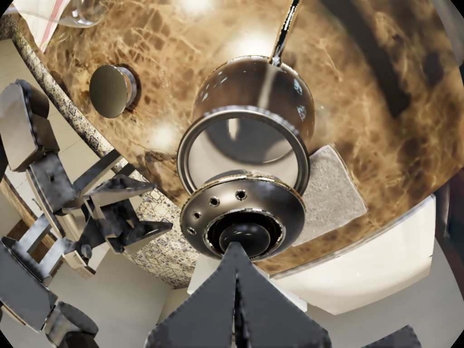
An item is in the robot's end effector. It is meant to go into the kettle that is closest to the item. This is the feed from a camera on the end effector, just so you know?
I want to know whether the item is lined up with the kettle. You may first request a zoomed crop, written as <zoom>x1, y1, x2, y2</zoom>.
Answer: <zoom>90, 40, 340, 290</zoom>
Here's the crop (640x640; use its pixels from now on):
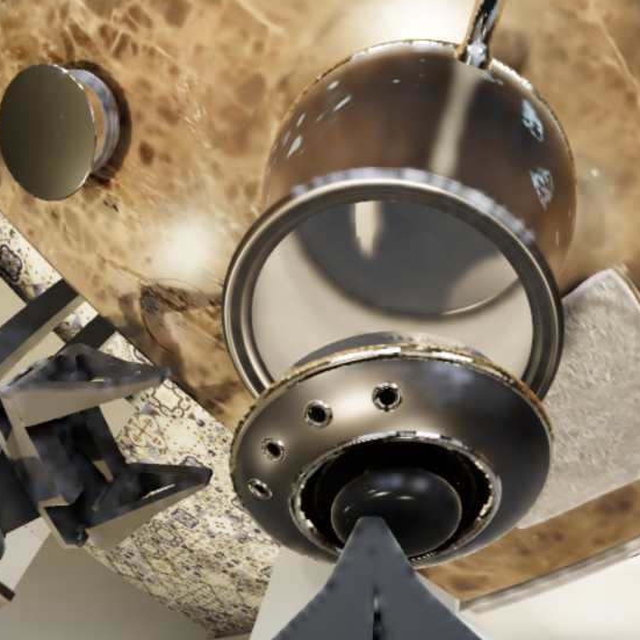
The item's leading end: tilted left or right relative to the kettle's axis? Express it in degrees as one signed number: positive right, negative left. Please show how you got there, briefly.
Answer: Leading end at (391, 443)
20 mm back along its center line: (395, 502)
If it were straight, that would be at (380, 502)
The difference has a component of 14.7 px right
At about 4.3 px/mm, that's 14.7 / 4.3 = 3.4 mm
Its tail end leans asin(3.4 / 20) = 10° that way, so its leading end points left
=> -10
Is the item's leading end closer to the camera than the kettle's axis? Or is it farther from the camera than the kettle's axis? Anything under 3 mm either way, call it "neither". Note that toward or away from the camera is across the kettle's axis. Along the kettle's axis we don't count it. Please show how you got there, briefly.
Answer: Leading end at (391, 443), kettle at (385, 349)
Gap along the axis ≈ 12.2 mm
Pushed straight in, it lands at (396, 413)
Its miss has a component of 60.1 px farther from the camera
Scale that way ≈ 2.94 px/mm
Offset = 60.1 / 2.94 = 20.4 mm
=> Farther
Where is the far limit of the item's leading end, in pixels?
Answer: (373, 522)
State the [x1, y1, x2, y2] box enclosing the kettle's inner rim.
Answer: [232, 190, 551, 463]
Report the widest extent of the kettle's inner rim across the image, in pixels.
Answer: 320
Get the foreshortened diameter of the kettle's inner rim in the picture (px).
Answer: 269
